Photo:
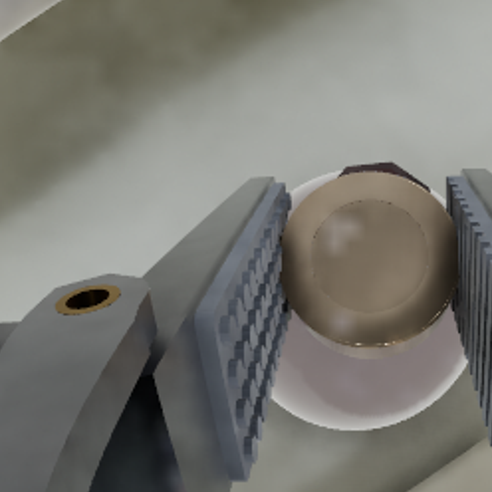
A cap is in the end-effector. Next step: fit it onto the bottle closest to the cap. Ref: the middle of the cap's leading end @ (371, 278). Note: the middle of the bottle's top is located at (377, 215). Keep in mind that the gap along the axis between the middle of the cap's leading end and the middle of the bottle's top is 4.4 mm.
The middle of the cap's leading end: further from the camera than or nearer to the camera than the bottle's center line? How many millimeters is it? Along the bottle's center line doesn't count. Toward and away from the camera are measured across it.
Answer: nearer, 14 mm

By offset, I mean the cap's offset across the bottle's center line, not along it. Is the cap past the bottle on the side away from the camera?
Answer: No

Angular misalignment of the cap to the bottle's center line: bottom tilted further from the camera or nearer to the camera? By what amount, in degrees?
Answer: further, 1 degree

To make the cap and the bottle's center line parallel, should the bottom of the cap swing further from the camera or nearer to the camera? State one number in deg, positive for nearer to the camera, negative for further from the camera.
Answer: 1

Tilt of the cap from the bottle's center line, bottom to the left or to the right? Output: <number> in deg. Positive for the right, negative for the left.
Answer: 5

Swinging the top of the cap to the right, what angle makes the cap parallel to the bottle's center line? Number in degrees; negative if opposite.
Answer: 5

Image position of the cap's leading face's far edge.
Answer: (389, 204)

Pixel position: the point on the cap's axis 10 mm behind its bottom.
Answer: (370, 262)

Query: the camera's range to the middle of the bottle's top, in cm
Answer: 11.5 cm

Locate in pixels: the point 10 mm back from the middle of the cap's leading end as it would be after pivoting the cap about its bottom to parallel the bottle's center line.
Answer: (375, 262)

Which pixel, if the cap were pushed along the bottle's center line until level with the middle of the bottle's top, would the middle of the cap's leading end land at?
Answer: (369, 284)

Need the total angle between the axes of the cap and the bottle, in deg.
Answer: 5 degrees
